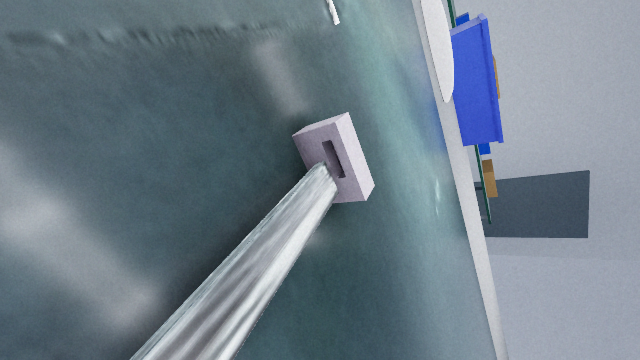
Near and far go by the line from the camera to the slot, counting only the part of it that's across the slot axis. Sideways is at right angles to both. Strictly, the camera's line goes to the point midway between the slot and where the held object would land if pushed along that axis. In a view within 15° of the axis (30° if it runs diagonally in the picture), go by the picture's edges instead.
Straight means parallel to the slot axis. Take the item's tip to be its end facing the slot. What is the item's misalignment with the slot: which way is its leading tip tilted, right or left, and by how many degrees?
Left, 2 degrees
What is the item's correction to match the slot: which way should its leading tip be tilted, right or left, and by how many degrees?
Right, 2 degrees
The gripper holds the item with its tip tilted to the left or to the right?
The tip is tilted to the left.
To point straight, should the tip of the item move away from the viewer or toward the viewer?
toward
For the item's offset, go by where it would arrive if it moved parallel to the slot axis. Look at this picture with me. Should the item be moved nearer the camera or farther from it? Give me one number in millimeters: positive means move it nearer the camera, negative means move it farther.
+12.9 mm
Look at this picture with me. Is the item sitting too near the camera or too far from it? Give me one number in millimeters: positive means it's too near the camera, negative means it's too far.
-12.9 mm
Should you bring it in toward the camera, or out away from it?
In toward the camera
